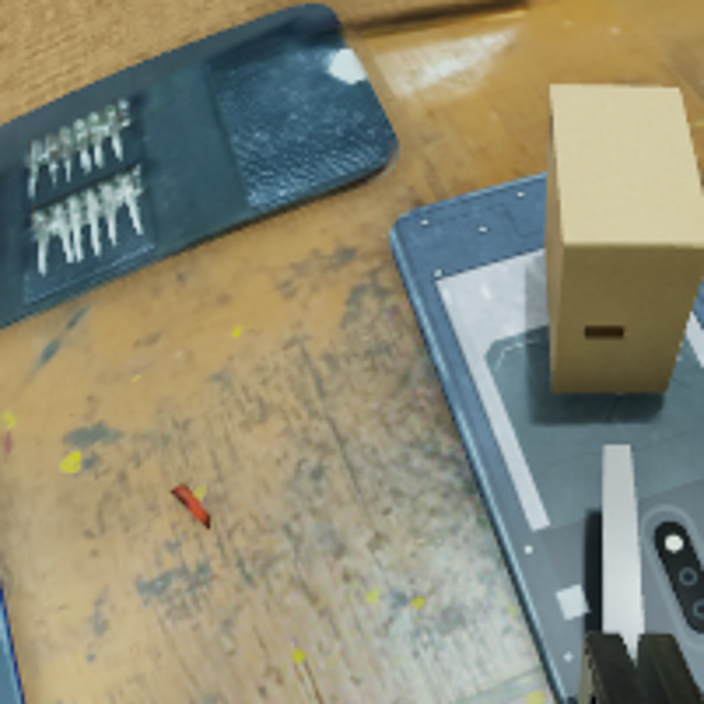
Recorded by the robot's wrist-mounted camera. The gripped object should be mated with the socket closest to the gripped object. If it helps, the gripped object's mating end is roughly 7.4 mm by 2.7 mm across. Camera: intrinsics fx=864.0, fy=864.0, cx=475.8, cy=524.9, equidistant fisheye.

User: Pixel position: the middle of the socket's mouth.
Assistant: (604, 332)
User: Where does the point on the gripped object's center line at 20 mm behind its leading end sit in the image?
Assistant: (620, 534)
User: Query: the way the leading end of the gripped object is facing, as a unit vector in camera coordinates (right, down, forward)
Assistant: [0.02, -0.95, 0.31]
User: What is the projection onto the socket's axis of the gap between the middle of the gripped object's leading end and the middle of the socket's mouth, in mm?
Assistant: 28.0
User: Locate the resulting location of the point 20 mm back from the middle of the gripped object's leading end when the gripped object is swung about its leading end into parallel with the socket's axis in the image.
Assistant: (623, 532)
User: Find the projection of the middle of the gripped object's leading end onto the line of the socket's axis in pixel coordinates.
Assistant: (613, 441)
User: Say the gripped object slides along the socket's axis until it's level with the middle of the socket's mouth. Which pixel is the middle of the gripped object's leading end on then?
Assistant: (607, 337)
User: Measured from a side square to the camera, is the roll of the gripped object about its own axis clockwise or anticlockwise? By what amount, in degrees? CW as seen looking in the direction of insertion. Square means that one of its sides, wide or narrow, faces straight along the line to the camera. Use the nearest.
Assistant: Unclear from this view: somewhere between 33 degrees clockwise and 14 degrees anticlockwise. I'd look again from closer, or from another side.
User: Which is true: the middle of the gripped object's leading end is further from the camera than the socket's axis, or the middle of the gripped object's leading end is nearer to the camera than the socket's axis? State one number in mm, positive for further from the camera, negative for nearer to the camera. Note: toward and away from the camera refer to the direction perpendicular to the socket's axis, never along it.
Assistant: 2.3
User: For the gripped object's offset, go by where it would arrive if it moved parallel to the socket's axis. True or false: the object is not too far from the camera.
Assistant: False
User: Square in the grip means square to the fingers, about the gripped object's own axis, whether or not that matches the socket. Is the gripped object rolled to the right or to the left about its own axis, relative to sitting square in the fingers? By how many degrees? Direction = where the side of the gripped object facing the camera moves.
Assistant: Can't tell exactly from this view: probably between 21 degrees left and 26 degrees right. A closer look or another angle would help.
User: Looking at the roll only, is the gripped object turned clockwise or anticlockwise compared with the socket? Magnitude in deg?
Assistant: Can't tell exactly from this view: somewhere between 21 degrees clockwise and 26 degrees anticlockwise. I'd look again from closer, or from another side.
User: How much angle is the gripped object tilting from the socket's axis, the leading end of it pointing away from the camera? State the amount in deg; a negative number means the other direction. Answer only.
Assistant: -2
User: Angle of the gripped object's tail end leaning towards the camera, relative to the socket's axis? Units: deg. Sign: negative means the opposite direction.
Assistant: -2
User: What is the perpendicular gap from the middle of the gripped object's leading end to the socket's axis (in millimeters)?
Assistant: 2.4
